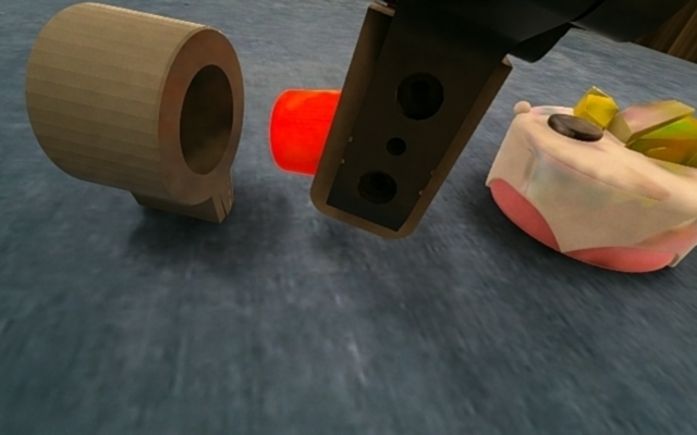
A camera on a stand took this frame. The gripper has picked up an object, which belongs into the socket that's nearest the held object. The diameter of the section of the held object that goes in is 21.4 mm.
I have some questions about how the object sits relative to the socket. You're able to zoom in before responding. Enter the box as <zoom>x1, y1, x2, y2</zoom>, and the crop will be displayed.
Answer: <zoom>120, 0, 340, 220</zoom>
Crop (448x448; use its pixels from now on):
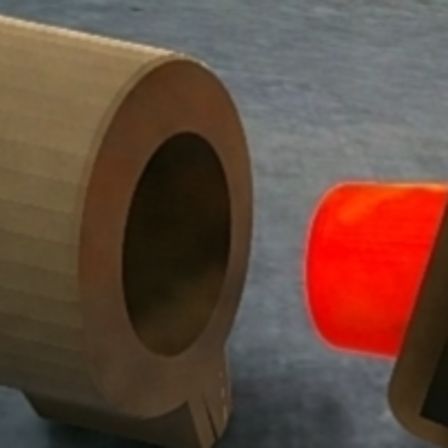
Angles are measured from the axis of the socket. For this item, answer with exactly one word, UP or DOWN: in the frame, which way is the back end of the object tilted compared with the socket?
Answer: UP
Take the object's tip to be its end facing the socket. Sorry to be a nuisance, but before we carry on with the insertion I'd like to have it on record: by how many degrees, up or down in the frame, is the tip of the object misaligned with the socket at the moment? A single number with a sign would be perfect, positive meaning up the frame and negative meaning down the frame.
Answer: -7°
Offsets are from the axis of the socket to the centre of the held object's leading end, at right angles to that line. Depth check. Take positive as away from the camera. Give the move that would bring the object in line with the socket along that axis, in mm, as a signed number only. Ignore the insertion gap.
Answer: -2.7
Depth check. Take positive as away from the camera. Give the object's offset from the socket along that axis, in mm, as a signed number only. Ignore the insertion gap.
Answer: +2.7
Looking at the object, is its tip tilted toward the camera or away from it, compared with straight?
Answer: away
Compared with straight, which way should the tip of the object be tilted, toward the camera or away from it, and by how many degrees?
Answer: Toward the camera, 4°
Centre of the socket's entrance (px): (184, 249)
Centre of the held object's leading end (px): (329, 267)
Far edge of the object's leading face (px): (352, 272)
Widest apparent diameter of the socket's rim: 227 px
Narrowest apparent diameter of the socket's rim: 107 px
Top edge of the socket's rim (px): (199, 134)
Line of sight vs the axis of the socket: 64°
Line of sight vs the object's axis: 71°
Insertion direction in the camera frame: [-0.97, -0.22, 0.05]
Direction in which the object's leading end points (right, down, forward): [-0.98, -0.12, 0.14]
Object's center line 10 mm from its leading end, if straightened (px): (410, 285)
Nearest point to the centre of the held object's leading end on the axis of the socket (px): (320, 279)
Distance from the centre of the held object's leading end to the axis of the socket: 0.0031 m
